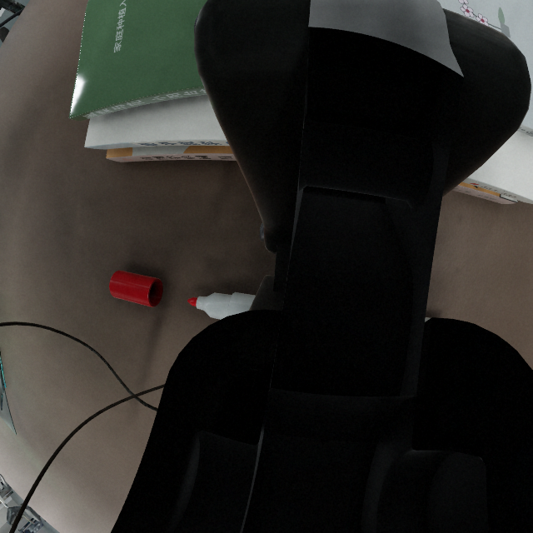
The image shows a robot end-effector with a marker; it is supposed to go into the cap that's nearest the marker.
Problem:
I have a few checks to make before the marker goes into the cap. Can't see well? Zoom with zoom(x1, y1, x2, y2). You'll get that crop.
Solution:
zoom(120, 200, 260, 340)
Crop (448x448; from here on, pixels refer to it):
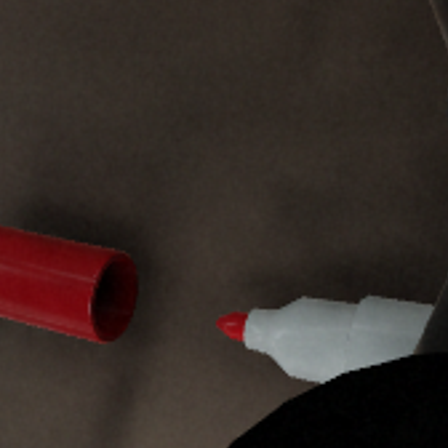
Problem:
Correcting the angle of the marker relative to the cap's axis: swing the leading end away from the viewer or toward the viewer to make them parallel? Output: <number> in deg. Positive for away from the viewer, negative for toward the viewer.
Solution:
0
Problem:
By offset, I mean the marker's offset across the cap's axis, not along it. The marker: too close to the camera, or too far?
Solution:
Too close
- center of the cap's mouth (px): (115, 297)
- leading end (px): (218, 322)
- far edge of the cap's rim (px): (133, 302)
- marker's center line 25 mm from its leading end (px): (364, 348)
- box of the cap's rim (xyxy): [94, 259, 134, 336]
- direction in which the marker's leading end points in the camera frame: [-0.98, -0.13, 0.14]
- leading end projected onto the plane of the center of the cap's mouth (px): (104, 296)
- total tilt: 1°
